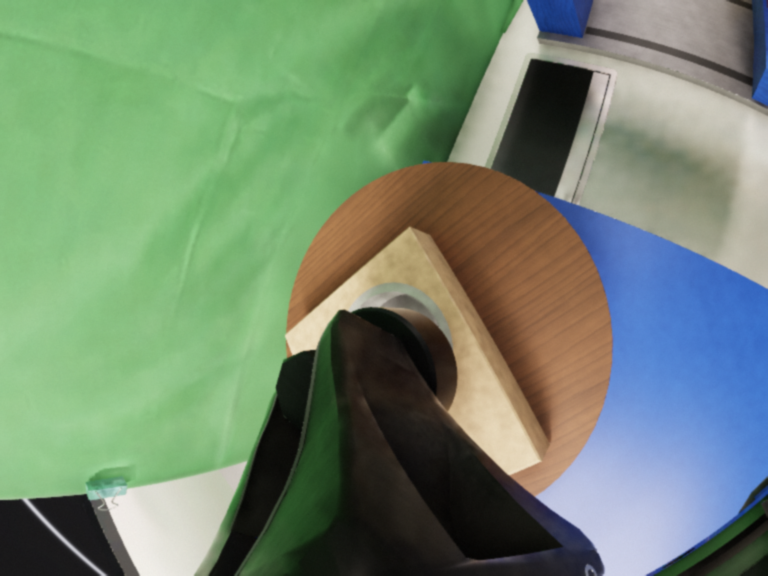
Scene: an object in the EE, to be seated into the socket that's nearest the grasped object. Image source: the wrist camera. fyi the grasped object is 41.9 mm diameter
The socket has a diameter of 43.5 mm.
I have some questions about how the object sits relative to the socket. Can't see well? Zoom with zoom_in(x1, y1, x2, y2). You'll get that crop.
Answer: zoom_in(260, 190, 620, 550)
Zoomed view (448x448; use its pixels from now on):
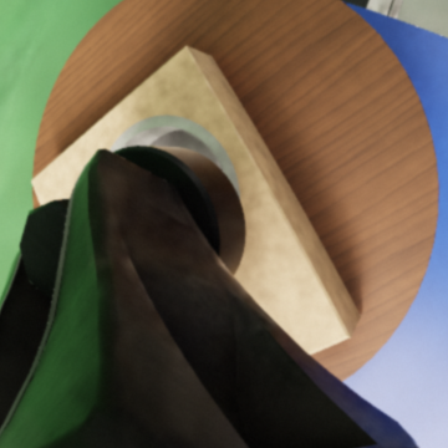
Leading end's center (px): (172, 227)
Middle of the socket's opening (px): (161, 199)
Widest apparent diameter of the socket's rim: 146 px
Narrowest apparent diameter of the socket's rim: 122 px
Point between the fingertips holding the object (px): (85, 211)
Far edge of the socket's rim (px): (106, 210)
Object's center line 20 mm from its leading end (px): (125, 238)
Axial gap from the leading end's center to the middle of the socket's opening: 11.8 mm
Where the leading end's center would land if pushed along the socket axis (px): (194, 222)
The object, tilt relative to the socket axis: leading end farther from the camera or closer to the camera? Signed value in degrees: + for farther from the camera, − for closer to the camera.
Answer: 0
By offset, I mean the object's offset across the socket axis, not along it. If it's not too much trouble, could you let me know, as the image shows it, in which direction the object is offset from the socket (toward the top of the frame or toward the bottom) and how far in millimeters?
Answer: Toward the bottom of the frame, 8.0 mm
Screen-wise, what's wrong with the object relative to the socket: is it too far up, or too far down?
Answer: It's too far down on the screen.
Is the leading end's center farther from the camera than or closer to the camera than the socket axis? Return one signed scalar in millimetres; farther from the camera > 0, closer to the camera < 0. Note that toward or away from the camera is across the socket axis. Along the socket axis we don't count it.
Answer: -9.7
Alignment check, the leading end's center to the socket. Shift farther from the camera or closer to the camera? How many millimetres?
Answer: 9.7 mm farther
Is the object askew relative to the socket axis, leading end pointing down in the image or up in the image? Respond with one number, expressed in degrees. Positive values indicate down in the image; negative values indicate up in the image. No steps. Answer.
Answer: -1
